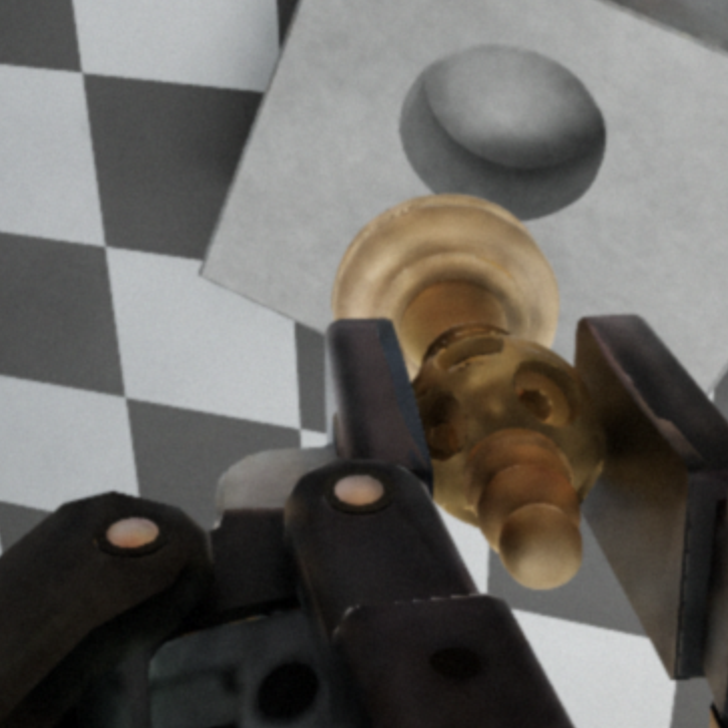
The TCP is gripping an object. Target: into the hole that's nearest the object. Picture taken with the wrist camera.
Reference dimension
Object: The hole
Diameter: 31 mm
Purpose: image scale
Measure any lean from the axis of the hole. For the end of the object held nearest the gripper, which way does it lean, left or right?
right
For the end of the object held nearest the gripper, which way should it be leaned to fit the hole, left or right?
left
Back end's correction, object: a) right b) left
b
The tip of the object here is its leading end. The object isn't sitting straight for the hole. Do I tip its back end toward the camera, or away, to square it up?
Away
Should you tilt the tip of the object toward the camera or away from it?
toward
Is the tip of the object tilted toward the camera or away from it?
away
